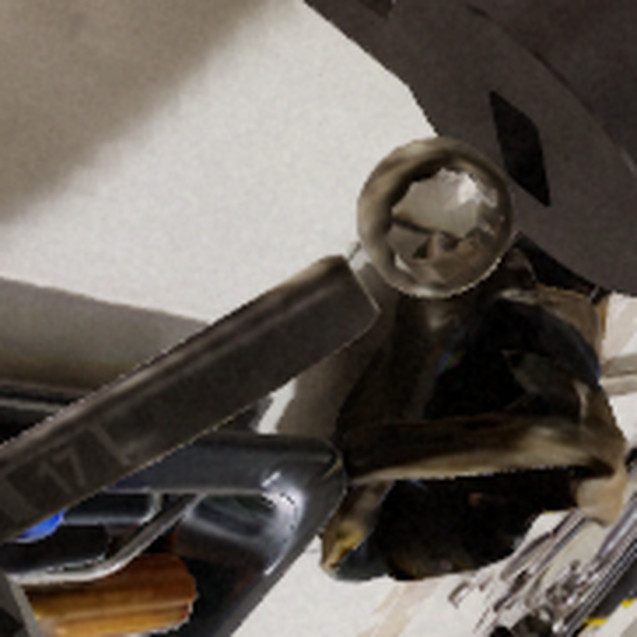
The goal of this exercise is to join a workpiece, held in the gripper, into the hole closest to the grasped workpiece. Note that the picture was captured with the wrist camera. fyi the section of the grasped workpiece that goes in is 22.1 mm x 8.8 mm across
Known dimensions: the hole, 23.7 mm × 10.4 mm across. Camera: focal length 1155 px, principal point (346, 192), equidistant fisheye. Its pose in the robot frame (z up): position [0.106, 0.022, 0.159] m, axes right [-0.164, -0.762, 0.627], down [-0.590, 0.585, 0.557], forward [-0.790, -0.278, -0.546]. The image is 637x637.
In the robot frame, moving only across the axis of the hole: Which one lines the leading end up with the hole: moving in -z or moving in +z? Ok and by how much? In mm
-z, 3.3 mm
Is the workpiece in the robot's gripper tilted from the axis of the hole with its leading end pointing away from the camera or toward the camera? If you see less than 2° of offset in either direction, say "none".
toward
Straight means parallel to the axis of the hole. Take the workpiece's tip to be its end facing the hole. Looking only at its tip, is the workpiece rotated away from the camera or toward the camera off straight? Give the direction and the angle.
Toward the camera, 8.2°
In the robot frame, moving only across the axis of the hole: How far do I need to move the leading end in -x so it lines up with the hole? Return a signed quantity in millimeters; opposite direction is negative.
4.4
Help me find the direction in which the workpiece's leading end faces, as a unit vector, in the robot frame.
[0.13, -0.97, 0.22]
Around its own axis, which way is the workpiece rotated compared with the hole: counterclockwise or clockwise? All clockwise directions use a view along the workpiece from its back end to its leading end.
counterclockwise
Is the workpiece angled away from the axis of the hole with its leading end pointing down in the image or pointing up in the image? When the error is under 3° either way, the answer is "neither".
down
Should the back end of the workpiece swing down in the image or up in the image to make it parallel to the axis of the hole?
down
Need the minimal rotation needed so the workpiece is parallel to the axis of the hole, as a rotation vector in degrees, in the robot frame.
[13, 1, -2]
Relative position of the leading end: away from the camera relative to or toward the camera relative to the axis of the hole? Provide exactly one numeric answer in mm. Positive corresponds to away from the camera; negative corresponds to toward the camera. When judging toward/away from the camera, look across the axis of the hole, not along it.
-5.5
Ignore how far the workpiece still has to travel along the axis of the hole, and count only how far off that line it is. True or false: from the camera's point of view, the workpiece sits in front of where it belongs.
True
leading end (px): (500, 176)
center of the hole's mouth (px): (520, 151)
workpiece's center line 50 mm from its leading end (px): (198, 361)
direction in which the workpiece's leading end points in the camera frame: [0.85, -0.52, 0.04]
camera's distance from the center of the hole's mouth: 17.1 cm
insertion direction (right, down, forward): [0.74, -0.64, 0.20]
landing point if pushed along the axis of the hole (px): (533, 146)
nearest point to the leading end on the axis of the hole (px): (488, 180)
